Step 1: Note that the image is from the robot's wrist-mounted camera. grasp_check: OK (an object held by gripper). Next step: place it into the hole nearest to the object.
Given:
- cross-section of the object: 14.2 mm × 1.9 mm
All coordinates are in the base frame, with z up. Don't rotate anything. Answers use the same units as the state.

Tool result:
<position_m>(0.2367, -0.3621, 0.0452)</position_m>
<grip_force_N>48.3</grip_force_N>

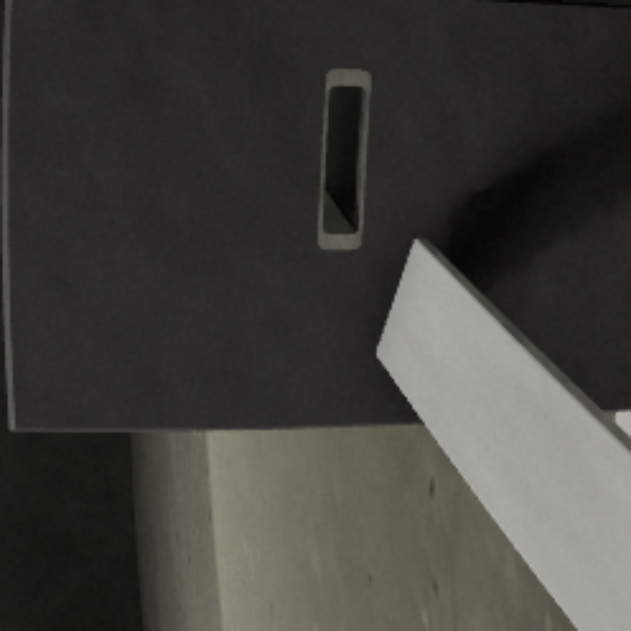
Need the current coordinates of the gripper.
(0.2367, -0.3621, 0.0452)
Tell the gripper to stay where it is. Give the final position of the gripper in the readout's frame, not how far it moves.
(0.2367, -0.3621, 0.0452)
